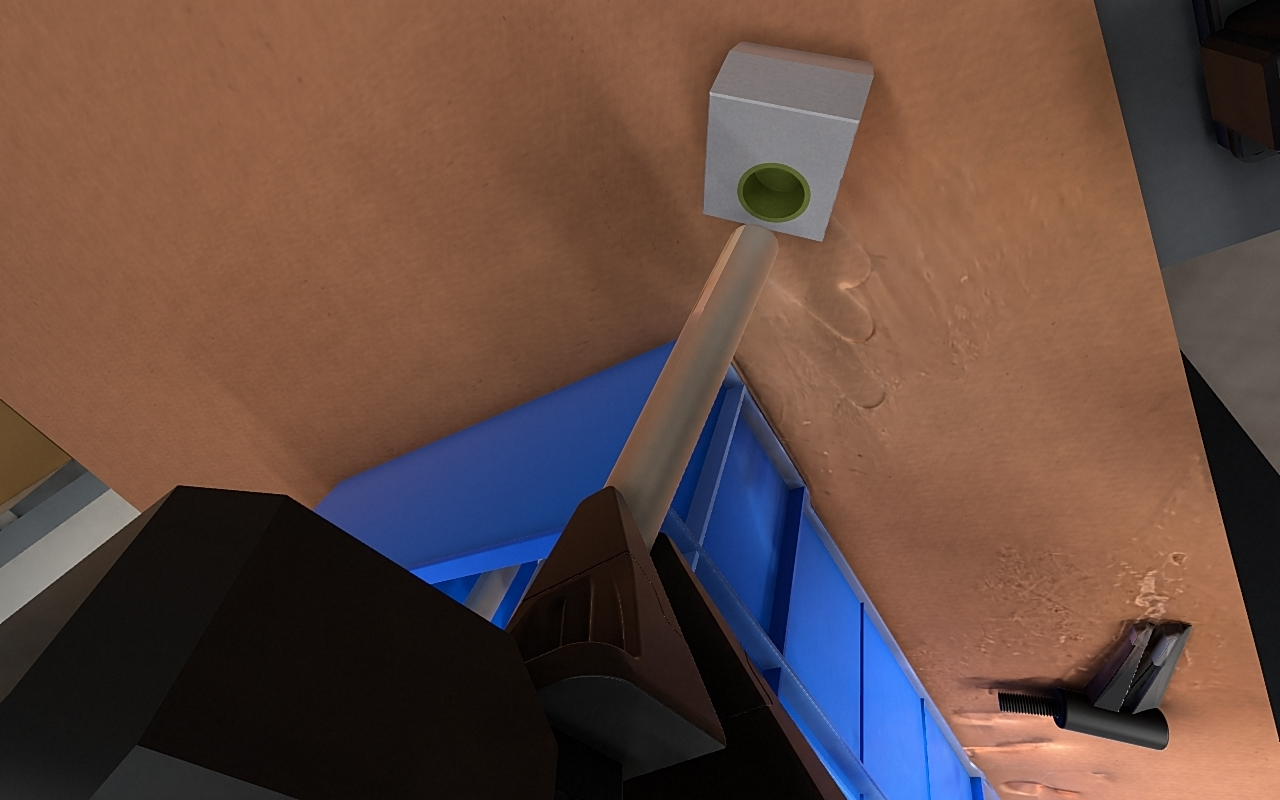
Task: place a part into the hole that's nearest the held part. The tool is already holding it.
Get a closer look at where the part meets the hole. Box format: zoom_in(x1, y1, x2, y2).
zoom_in(640, 90, 920, 370)
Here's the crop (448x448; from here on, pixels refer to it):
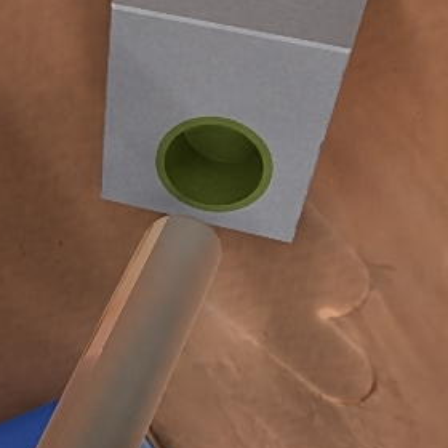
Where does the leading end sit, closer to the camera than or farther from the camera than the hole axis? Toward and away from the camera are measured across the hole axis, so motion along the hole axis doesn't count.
Farther
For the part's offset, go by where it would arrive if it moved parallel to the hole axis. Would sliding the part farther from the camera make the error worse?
Yes
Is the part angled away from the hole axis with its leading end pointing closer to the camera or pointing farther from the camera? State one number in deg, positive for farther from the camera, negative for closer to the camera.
5
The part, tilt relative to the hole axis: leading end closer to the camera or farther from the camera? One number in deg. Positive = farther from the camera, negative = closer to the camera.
5
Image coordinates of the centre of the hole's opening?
(212, 166)
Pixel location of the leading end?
(183, 243)
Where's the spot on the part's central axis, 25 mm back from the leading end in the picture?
(149, 318)
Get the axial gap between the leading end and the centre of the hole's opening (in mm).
23
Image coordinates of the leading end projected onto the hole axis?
(186, 238)
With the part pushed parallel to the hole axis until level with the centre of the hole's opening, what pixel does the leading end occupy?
(210, 172)
